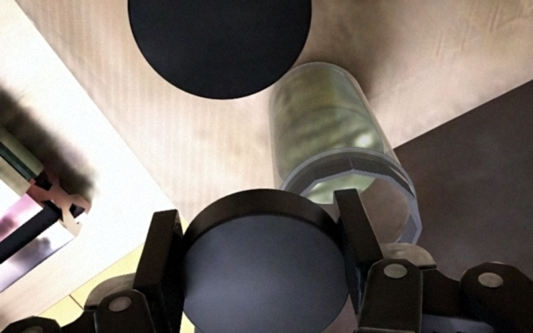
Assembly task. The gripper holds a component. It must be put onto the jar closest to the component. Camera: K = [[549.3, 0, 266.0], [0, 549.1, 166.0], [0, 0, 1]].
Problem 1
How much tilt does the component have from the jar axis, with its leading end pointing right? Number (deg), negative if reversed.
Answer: 0
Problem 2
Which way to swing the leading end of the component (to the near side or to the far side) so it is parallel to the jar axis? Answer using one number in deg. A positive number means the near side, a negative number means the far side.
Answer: 0
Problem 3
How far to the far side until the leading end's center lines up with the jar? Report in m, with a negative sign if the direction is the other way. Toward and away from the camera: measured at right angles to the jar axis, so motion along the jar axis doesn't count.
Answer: -0.0005
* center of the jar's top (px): (350, 232)
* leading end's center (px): (262, 260)
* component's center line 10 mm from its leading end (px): (263, 281)
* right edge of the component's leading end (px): (344, 247)
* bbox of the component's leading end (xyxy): [179, 188, 344, 322]
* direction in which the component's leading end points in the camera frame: [-0.04, -0.46, 0.88]
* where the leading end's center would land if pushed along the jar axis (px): (261, 247)
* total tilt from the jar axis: 0°
